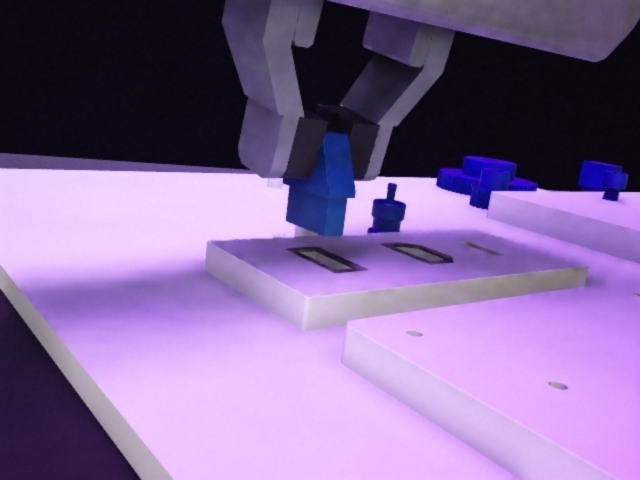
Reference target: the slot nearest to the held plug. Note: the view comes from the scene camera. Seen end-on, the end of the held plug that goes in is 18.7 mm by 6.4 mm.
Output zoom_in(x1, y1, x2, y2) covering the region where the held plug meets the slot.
zoom_in(220, 120, 400, 300)
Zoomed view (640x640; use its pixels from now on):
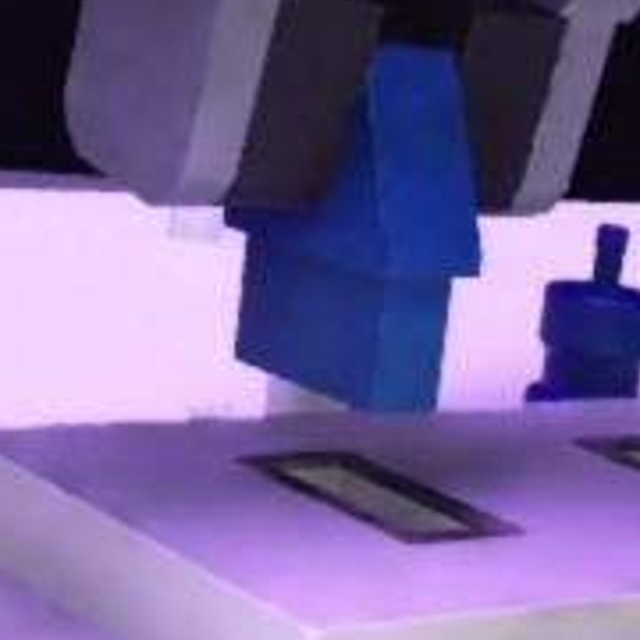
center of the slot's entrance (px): (375, 493)
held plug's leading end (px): (332, 384)
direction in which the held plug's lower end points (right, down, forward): [-0.11, 0.97, 0.22]
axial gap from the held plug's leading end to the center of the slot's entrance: 7.8 mm
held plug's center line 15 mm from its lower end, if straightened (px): (355, 195)
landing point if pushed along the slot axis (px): (320, 479)
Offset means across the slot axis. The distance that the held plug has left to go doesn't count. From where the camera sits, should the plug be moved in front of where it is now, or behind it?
in front
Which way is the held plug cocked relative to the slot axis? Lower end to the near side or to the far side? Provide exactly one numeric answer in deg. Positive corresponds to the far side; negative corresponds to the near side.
-1
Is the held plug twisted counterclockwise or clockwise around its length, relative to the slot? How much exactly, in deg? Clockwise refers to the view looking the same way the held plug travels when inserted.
0°
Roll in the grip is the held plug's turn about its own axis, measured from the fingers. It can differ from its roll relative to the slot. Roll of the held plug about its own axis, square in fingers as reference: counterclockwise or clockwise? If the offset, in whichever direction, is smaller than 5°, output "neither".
neither
